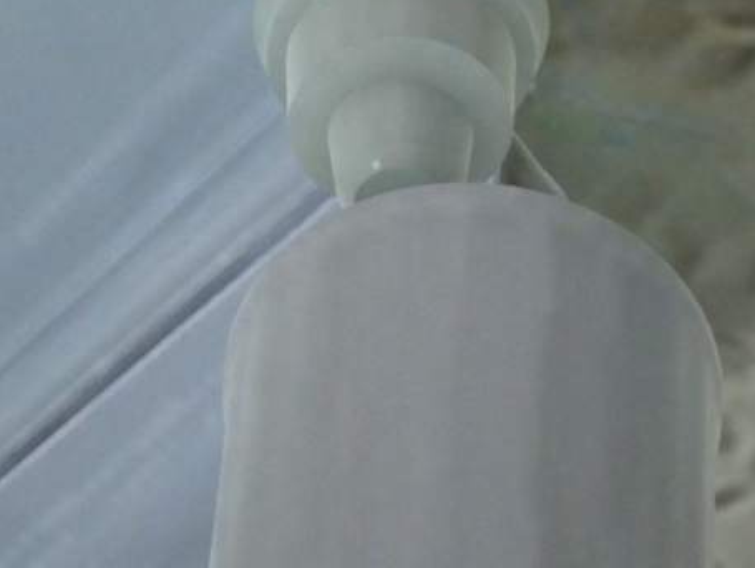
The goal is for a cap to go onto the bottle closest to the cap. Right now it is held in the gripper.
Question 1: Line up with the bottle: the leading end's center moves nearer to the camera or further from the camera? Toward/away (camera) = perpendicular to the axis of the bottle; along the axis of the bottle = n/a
Nearer

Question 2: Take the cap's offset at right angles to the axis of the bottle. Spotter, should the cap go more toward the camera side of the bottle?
Yes

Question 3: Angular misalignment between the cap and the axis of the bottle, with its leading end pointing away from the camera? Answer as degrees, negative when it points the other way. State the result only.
6.0

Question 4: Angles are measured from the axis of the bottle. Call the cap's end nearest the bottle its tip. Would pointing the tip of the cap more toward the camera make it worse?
No

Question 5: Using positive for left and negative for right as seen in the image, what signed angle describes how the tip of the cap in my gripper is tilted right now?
-3.1°

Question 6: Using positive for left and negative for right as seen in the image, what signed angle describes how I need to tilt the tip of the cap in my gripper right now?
3.1°
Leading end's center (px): [472, 385]
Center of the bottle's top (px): [399, 203]
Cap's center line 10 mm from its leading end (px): [463, 528]
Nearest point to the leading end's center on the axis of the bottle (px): [395, 356]
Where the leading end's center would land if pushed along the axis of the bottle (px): [469, 231]
